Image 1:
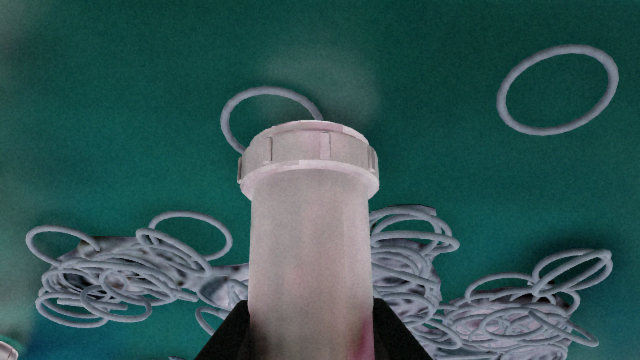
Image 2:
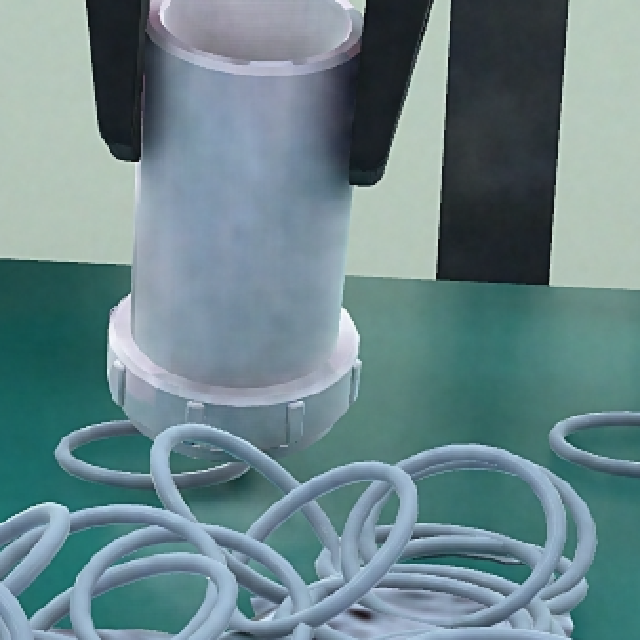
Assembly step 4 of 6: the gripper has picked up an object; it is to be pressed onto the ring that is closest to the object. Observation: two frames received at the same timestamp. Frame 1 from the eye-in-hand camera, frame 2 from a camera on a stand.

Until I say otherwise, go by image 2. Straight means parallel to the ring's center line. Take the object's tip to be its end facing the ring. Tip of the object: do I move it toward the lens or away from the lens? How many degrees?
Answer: Toward the lens, 19°

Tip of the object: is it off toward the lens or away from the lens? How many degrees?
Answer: Away from the lens, 19°

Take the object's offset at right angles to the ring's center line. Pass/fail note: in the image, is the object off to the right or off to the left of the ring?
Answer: Off to the right
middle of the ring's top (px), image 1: (272, 130)
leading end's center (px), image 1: (309, 147)
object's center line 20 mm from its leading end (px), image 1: (310, 234)
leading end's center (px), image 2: (229, 401)
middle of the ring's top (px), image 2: (154, 446)
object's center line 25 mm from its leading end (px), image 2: (242, 222)
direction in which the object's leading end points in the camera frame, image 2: [-0.08, 0.80, 0.59]
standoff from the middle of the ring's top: 5.9 mm
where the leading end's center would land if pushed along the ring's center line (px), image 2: (228, 448)
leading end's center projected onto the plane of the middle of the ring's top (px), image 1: (310, 129)

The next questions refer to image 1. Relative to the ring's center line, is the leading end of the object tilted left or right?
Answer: left

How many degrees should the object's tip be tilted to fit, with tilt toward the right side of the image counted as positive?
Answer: 5°
